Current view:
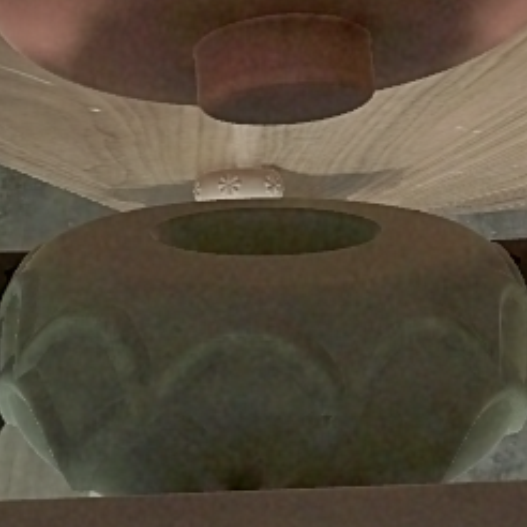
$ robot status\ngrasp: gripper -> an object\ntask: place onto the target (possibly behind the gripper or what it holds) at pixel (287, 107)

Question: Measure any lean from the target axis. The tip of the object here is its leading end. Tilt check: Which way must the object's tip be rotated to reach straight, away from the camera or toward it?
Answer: The tip must be rotated 13° away from the camera.
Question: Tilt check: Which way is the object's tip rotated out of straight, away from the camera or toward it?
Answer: The tip is rotated 13° toward the camera.
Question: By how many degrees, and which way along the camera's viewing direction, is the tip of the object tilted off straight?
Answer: 13° toward the camera
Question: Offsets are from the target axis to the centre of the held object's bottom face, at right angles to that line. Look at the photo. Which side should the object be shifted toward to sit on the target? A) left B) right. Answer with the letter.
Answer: B
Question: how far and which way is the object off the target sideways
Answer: 4 mm left
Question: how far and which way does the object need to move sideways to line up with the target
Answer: 4 mm right
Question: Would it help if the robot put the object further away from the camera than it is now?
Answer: No
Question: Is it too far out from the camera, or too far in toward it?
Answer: Too far out from the camera, 7 mm.
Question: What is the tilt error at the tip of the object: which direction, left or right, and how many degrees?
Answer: Right, 4°
